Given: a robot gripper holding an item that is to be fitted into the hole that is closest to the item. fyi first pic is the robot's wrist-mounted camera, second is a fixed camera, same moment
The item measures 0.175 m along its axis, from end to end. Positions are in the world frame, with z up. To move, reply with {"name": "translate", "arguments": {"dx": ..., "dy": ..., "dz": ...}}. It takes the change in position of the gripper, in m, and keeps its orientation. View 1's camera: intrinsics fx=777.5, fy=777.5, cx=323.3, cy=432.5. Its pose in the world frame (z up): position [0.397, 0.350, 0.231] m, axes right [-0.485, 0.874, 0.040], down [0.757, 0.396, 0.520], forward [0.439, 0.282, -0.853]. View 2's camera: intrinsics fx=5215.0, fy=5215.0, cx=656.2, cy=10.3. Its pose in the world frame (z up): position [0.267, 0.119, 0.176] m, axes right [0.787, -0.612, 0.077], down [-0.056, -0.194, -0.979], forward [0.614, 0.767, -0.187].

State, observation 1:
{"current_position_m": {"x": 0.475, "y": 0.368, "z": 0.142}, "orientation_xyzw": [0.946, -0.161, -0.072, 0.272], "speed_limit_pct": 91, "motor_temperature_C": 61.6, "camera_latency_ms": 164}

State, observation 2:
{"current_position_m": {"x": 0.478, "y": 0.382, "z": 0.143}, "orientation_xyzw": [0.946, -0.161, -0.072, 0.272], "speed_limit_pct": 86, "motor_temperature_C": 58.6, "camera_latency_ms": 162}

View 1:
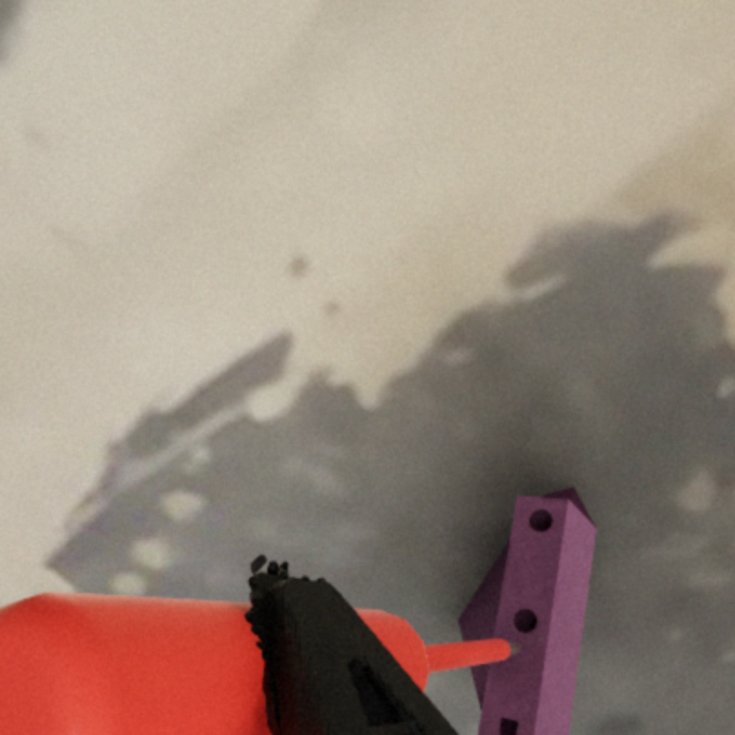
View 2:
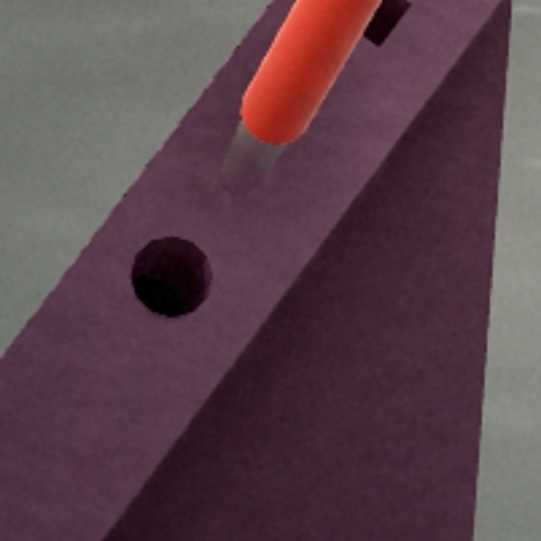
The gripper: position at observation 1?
{"x": 0.475, "y": 0.368, "z": 0.142}

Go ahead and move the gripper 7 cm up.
{"name": "translate", "arguments": {"dx": 0.000, "dy": 0.000, "dz": 0.070}}
